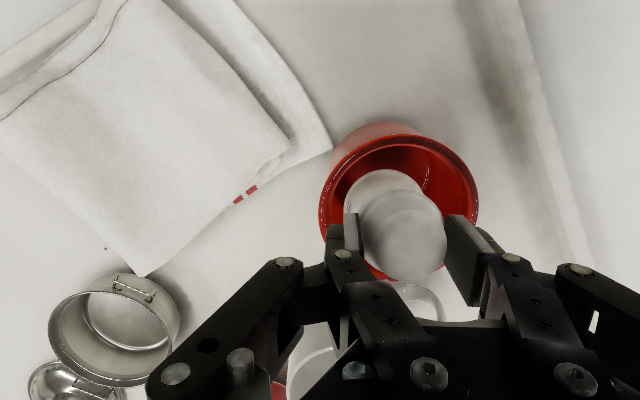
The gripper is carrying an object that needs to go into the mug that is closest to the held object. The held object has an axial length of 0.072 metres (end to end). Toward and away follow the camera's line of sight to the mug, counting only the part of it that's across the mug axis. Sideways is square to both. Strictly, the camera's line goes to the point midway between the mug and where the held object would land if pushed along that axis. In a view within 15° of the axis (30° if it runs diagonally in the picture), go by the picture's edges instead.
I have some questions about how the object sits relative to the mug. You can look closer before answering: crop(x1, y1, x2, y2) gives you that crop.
crop(260, 40, 560, 340)
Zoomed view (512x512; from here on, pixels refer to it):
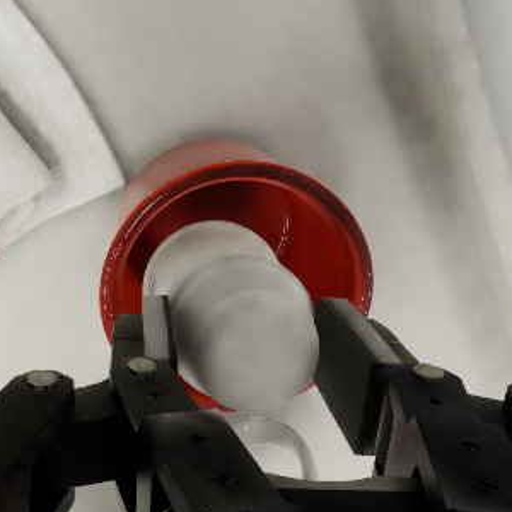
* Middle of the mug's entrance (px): [234, 297]
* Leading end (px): [212, 289]
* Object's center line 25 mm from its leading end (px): [224, 307]
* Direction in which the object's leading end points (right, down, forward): [0.02, -0.18, 0.98]
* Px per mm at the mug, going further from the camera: 2.7
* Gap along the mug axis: 4.5 mm
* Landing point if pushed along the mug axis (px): [210, 284]

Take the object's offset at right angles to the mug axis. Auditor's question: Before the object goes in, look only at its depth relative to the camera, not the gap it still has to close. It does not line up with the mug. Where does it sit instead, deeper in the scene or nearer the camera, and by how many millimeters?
Nearer the camera, 7.8 mm

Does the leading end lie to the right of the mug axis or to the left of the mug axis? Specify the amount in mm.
5.7 mm left

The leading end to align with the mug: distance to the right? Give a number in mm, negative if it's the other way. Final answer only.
5.7

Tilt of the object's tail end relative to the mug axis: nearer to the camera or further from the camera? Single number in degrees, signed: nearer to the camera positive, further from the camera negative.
11

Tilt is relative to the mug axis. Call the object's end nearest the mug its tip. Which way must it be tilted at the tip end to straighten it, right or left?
right
